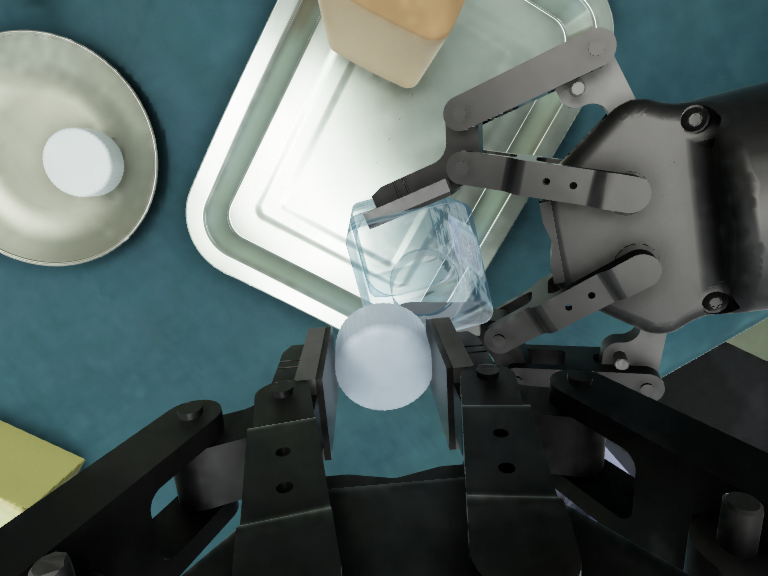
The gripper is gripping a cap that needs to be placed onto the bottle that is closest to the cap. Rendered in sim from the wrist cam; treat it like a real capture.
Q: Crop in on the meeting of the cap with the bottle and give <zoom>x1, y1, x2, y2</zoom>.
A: <zoom>180, 170, 480, 470</zoom>
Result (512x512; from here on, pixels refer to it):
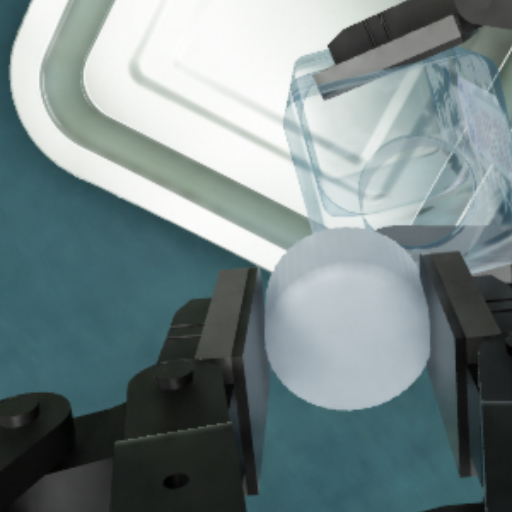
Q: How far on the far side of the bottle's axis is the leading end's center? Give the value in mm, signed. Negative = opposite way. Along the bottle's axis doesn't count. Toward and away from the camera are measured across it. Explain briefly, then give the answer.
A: Leading end at (345,298), bottle at (414,188)
Gap along the axis ≈ 24.3 mm
Pushed straight on, it lands at (340,260)
Its miss has a component of 47.6 px farther from the camera
Scale that way ≈ 4.6 px/mm
Offset = 47.6 / 4.6 = 10.3 mm
Answer: 10.3
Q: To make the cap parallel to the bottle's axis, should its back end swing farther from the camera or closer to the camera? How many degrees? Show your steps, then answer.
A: Leading end at (345,298)
10 mm back along its center line: (348,325)
If it were straight, that would be at (347,317)
The difference has a component of 8.0 px farther from the camera
At about 5.43 px/mm, that's 8.0 / 5.43 = 1.5 mm
Its back end leans asin(1.5 / 10) = 9° that way, so its leading end points closer to the camera
Answer: 9 deg closer
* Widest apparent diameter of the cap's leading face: 159 px
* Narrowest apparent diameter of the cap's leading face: 140 px
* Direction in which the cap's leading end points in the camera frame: [-0.05, -0.37, 0.93]
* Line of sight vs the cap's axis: 28 deg
